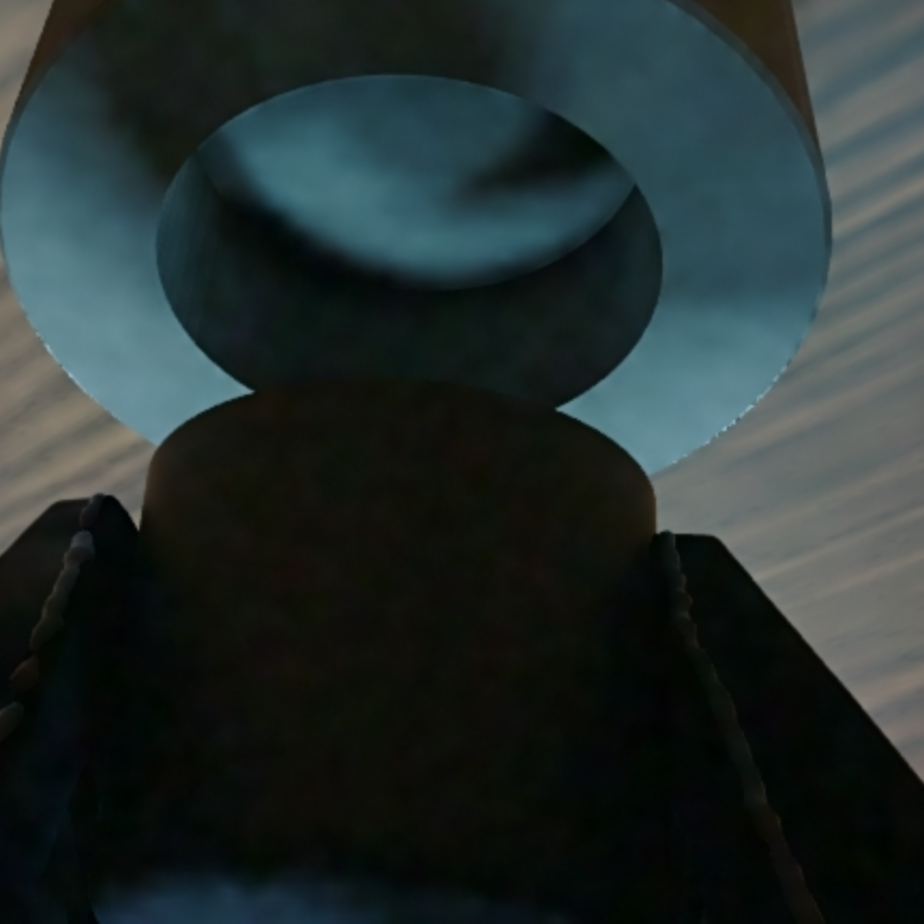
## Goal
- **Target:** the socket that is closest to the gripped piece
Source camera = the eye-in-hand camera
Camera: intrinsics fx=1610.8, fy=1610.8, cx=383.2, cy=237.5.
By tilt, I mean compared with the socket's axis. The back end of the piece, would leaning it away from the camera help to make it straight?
No
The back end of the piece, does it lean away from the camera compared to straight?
Yes
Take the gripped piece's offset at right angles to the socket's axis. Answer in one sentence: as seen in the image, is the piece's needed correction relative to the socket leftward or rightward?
Its needed correction is leftward.
